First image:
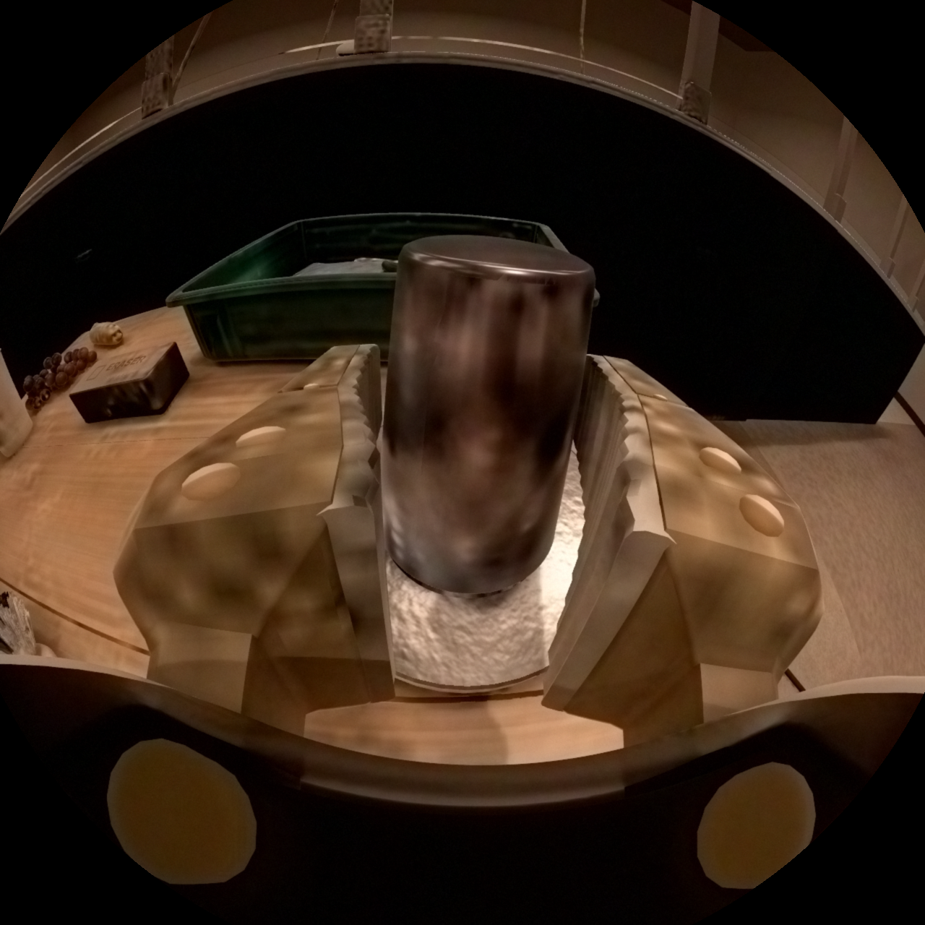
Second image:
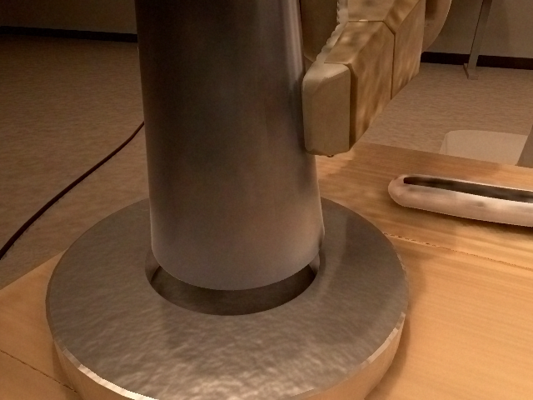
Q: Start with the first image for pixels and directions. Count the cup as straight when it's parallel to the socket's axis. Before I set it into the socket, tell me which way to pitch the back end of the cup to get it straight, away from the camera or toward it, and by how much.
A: Toward the camera by 5°

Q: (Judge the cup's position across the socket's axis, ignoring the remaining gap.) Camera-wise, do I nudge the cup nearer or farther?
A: farther

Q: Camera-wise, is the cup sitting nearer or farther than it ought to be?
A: nearer

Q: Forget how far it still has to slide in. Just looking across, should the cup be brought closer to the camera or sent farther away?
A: farther away
